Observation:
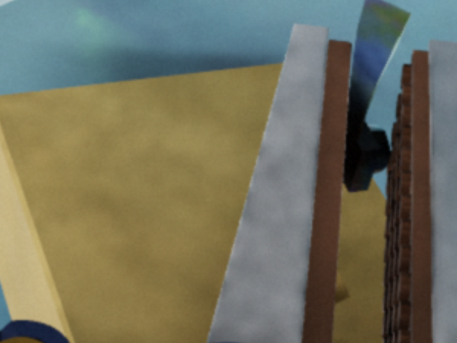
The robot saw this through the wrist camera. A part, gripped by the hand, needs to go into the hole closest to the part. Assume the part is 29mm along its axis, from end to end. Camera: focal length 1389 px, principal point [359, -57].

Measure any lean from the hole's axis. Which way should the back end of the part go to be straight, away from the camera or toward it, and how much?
Away from the camera, 1.9 degrees.
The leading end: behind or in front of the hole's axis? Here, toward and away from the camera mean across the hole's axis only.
behind
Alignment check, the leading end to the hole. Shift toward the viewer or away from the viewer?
toward
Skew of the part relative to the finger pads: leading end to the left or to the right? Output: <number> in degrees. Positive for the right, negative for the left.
-5.8
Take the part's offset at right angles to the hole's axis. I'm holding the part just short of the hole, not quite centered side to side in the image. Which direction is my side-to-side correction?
Leftward.
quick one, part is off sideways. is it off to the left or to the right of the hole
to the right
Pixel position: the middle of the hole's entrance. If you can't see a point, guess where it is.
[297, 274]
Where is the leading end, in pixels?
[355, 171]
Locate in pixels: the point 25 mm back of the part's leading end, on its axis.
[398, 27]
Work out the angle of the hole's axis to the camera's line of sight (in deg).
44.2°
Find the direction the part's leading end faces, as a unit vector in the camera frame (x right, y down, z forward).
[-0.21, 0.80, 0.56]
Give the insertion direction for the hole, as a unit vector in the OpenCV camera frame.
[-0.22, 0.82, 0.53]
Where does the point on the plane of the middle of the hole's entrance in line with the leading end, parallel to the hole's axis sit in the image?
[329, 257]
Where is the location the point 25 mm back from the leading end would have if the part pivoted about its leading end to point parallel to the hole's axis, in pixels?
[398, 23]
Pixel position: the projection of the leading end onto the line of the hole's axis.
[321, 187]
